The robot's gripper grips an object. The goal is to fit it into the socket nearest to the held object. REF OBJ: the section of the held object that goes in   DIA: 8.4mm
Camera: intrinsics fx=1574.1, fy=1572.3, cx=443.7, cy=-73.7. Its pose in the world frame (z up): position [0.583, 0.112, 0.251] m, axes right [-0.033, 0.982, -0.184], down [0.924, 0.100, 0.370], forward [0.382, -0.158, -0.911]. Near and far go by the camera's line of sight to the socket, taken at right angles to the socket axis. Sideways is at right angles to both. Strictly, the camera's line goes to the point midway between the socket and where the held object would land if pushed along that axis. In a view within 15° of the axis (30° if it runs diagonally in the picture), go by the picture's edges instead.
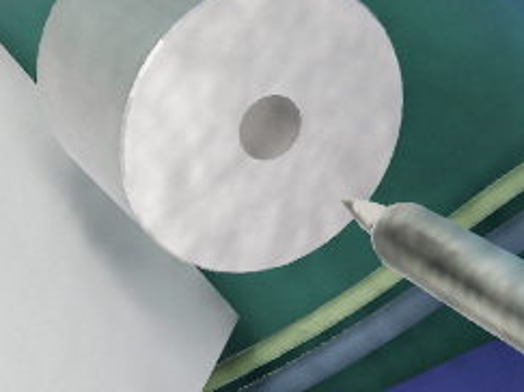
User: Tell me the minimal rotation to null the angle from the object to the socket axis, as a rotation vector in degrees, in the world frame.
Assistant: [-2, 5, -5]

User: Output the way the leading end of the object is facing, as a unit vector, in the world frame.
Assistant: [0.25, -0.63, -0.74]

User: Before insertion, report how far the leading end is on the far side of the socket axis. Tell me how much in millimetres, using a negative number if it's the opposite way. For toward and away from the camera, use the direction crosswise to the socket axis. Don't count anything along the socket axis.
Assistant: 0

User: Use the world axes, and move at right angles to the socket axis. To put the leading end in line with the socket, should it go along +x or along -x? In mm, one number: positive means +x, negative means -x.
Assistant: -1

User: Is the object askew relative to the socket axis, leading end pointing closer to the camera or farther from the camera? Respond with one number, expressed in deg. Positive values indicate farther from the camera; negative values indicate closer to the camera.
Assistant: 7

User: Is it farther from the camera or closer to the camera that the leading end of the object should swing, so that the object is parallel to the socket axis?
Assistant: Closer
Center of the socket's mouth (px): [270, 127]
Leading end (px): [344, 200]
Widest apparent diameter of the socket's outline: 70 px
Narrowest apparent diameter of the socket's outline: 57 px
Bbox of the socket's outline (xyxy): [238, 94, 301, 160]
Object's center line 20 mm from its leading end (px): [415, 242]
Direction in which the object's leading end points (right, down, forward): [-0.49, -0.10, 0.87]
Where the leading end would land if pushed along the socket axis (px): [260, 137]
